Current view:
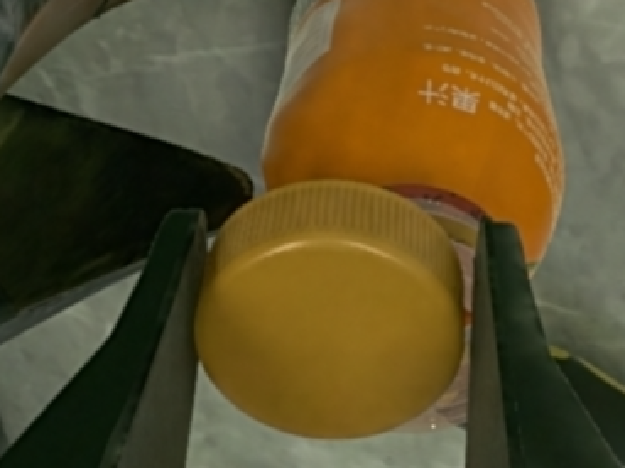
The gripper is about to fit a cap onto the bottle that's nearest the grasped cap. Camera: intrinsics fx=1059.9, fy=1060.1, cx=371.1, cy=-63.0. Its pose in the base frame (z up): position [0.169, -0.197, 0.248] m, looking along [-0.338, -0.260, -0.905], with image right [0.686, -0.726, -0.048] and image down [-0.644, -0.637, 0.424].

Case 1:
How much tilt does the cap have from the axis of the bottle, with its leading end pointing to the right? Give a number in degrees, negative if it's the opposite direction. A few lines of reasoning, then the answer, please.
Leading end at x=334, y=284
10 mm back along its center line: x=329, y=332
If it were straight, that would be at x=328, y=333
The difference has a component of 1.1 px to the right
At about 6.77 px/mm, that's 1.1 / 6.77 = 0.2 mm
Its rear end leans asin(0.2 / 10) = 1° that way, so its leading end points to the left
=> -1
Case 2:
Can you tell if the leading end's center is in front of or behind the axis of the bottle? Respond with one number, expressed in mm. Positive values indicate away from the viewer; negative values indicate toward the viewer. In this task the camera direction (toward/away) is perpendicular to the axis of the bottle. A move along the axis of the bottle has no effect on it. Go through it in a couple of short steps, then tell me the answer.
Leading end at x=334, y=284, bottle at x=408, y=363
Gap along the axis ≈ 6.2 mm
Pushed straight on, it lands at x=337, y=257
Its miss has a component of 101.2 px toward the viewer
Scale that way ≈ 4.55 px/mm
Offset = 101.2 / 4.55 = 22.2 mm
=> -22.2
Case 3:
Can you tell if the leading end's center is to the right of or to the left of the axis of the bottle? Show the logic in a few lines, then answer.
Leading end at x=334, y=284, bottle at x=408, y=363
Gap along the axis ≈ 6.2 mm
Pushed straight on, it lands at x=337, y=257
Its miss has a component of 77.7 px to the left
Scale that way ≈ 6.03 px/mm
Offset = 77.7 / 6.03 = 12.9 mm
=> Left
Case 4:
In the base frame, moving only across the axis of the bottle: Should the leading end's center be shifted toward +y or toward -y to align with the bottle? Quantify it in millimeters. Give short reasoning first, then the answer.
Move to the right ≈ 12.9 mm, along [0.65, -0.76, 0.00]
Move away from the viewer ≈ 22.2 mm, along [-0.76, -0.65, 0.00]
y: 12.9 × -0.76 + 22.2 × -0.65 = -24.2 mm
=> -y, 24.2 mm
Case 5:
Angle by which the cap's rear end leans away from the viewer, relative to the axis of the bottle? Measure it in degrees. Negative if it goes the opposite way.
-1
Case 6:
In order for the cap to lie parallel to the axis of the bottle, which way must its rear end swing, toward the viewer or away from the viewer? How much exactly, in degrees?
Away, 1°
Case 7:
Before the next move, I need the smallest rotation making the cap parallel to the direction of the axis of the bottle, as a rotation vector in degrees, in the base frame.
[0, -1, 0]
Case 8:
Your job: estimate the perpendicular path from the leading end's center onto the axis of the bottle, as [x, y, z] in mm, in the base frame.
[-8.4, -24.3, 0.0]
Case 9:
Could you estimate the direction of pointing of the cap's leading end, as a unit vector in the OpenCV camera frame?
[0.03, -0.41, 0.91]
